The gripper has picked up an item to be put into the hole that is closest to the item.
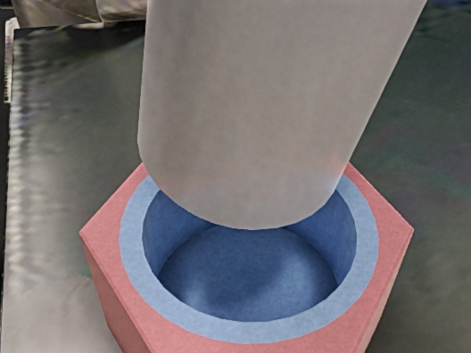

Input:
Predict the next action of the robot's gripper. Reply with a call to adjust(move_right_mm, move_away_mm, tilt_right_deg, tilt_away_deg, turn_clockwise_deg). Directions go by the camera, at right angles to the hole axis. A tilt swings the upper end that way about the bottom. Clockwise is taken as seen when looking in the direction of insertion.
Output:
adjust(3.5, -19.1, -10, 3, 0)
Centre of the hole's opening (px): (250, 229)
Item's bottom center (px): (240, 153)
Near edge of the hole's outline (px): (248, 322)
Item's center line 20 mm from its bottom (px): (255, 97)
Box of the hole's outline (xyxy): [141, 153, 356, 321]
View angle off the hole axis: 39°
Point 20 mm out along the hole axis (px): (253, 176)
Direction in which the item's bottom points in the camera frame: [-0.24, 0.54, 0.81]
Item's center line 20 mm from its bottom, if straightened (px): (241, 93)
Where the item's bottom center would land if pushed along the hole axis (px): (239, 175)
